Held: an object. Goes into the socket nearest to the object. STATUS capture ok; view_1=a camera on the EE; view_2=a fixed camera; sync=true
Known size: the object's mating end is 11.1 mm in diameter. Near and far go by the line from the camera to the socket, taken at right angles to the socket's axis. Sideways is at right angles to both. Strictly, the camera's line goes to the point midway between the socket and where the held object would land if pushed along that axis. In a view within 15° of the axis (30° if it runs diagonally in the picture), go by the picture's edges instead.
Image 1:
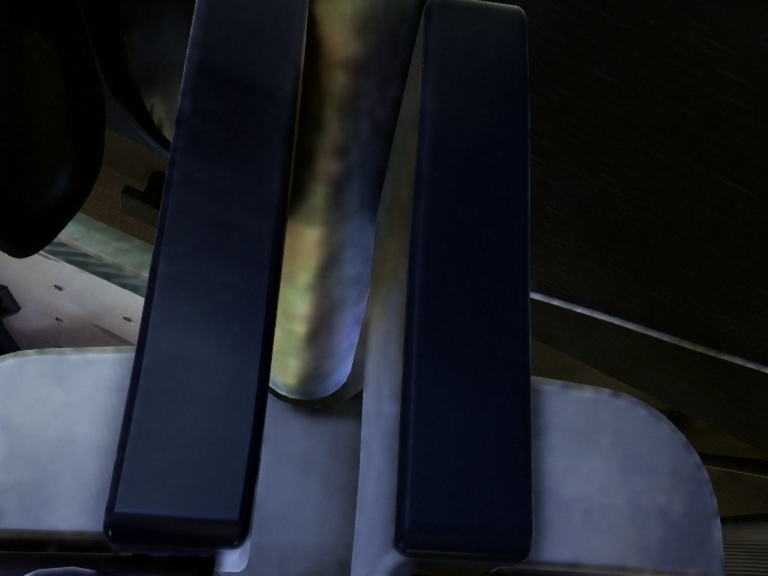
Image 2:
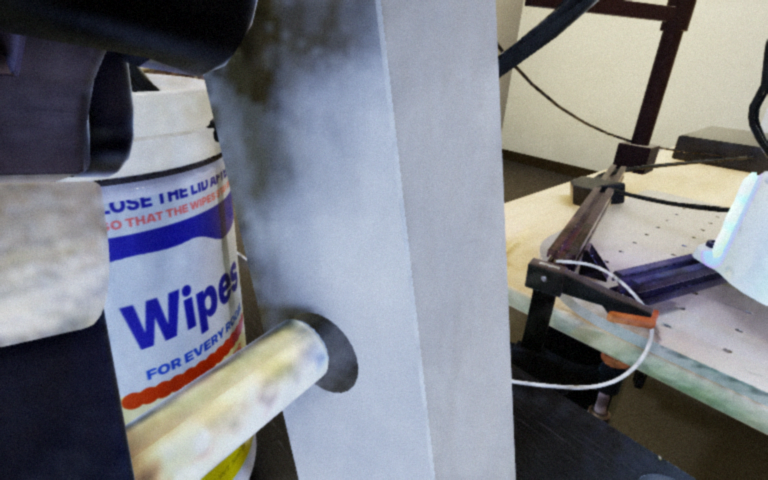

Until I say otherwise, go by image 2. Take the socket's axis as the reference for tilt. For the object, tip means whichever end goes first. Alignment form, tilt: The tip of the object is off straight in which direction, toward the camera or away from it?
The tip is off straight by 7.4° toward the camera.
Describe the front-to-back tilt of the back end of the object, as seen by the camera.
Leaning away from the camera
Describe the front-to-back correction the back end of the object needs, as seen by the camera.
Leaning toward the camera
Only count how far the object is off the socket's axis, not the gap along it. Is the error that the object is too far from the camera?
No
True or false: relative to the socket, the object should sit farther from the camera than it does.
True
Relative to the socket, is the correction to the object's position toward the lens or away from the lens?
Away from the lens
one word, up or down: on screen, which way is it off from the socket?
up
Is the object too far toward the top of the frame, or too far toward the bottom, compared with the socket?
Too far toward the top
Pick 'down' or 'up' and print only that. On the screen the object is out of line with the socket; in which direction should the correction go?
down
